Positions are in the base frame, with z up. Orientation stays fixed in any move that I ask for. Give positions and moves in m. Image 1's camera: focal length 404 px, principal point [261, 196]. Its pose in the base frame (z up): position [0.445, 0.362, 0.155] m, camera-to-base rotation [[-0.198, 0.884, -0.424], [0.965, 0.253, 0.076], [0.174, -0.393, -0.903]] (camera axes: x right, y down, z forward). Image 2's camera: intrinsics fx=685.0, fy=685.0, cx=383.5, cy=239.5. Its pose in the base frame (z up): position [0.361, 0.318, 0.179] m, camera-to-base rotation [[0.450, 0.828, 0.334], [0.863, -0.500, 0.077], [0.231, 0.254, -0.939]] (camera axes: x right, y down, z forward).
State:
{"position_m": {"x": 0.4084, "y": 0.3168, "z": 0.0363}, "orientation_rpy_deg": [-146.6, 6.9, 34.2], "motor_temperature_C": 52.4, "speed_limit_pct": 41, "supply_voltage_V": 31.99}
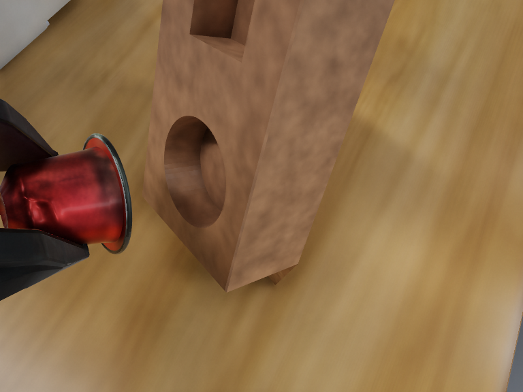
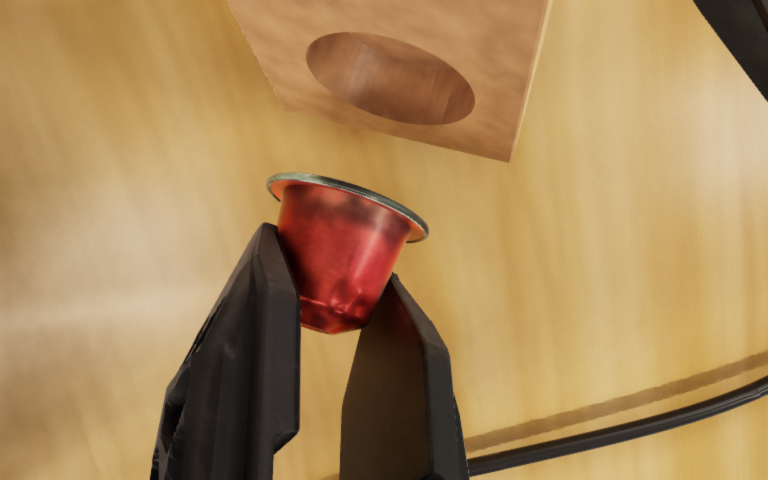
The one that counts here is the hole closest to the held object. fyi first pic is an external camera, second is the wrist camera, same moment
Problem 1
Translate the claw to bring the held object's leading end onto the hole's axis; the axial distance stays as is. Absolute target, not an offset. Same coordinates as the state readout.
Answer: {"x": 0.4069, "y": 0.3176, "z": 0.0401}
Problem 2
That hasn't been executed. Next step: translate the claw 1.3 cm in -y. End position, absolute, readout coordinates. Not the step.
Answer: {"x": 0.4084, "y": 0.3038, "z": 0.0363}
